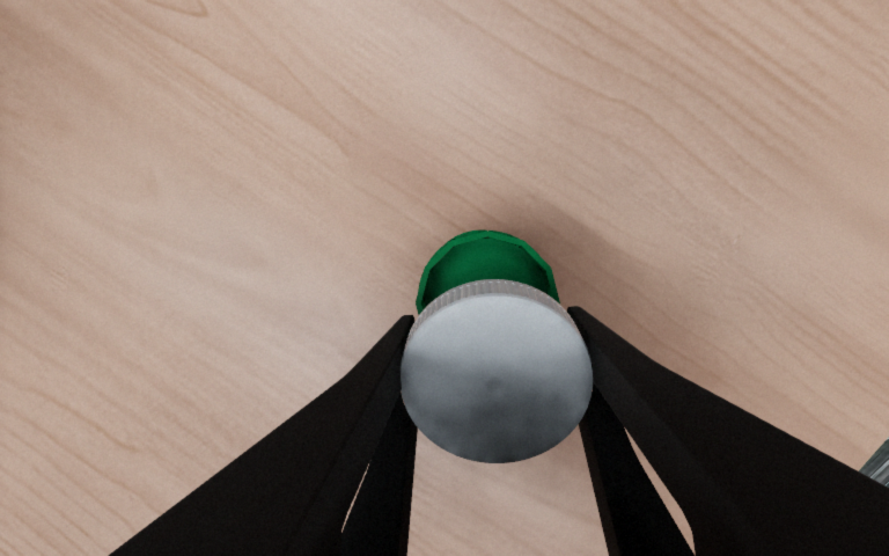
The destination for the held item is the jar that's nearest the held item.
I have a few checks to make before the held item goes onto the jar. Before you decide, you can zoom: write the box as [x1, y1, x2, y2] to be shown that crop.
[220, 106, 670, 556]
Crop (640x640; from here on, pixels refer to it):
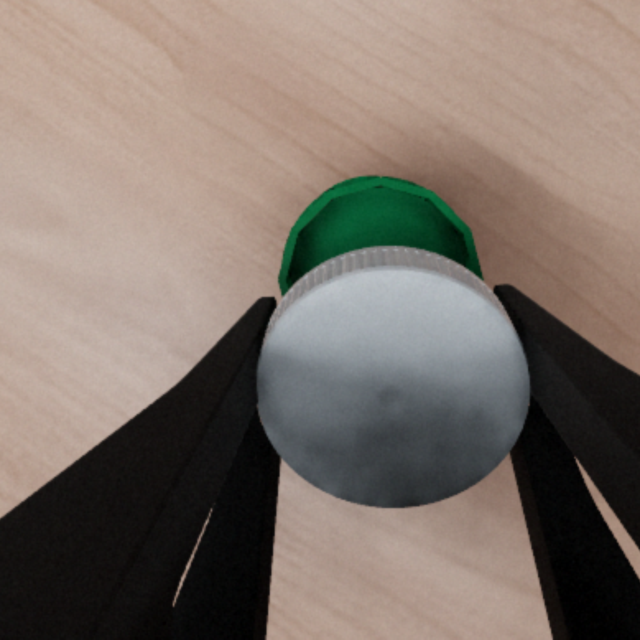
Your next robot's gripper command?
Tilt the held item's rear end 13.0° toward the top of the picture, pivoting on its leading end. Move the held item 1.1 mm to the left and 12.8 mm toward the top of the picture. Then guide it straight on.
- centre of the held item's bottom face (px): (388,366)
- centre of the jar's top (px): (379,281)
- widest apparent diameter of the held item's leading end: 255 px
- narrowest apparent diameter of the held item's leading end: 225 px
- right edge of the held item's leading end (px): (517,369)
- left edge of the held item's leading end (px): (262,363)
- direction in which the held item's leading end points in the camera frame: [0.06, -0.31, 0.95]
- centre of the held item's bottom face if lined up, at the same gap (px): (381,288)
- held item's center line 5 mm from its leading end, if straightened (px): (390,376)
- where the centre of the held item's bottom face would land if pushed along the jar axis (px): (385,353)
